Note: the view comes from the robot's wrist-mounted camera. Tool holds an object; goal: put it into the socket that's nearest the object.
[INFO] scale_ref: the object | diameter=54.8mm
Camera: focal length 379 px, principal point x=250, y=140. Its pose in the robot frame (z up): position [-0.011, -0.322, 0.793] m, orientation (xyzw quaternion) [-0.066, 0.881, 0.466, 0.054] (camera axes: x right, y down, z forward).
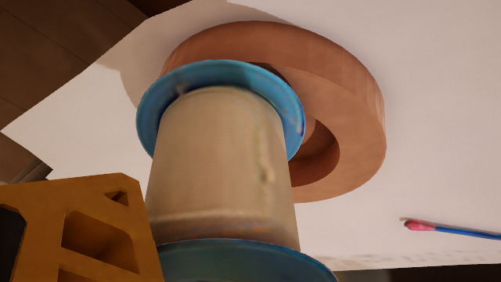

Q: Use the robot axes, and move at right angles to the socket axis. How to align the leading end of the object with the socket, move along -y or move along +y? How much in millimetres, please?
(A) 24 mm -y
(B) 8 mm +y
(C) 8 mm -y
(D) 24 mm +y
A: D

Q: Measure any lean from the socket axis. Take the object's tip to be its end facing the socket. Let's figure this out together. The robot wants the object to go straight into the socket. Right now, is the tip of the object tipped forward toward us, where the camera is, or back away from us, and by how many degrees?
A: Back away from us, 12 degrees.

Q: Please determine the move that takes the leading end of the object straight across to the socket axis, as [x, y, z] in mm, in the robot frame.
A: [-13.9, 23.9, 0.0]

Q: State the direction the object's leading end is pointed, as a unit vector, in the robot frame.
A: [0.18, 0.20, -0.96]

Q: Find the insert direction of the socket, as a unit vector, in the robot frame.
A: [0.00, 0.00, -1.00]

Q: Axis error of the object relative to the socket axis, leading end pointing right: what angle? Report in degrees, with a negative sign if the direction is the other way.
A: -10

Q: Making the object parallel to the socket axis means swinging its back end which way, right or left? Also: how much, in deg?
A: Left, 10°

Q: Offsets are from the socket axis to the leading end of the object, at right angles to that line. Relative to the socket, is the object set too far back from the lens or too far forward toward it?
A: Too far forward toward the lens, 23 mm.

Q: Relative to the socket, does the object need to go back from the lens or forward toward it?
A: Back from the lens, 23 mm.

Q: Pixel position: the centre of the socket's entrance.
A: x=261, y=151

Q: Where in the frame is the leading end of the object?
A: x=221, y=130

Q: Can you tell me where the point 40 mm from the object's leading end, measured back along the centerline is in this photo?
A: x=219, y=237

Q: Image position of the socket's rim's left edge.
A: x=185, y=135

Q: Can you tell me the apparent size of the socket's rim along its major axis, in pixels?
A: 155 px

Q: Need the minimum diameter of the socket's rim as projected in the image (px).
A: 85 px

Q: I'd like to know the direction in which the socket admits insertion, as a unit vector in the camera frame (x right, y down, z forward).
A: [0.16, -0.81, 0.56]

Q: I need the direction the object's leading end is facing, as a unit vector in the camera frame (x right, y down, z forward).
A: [-0.04, -0.70, 0.71]

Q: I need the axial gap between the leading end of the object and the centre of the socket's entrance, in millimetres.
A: 10 mm

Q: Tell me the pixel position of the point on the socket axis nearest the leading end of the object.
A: x=257, y=172

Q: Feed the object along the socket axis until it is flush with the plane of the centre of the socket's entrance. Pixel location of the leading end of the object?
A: x=227, y=107
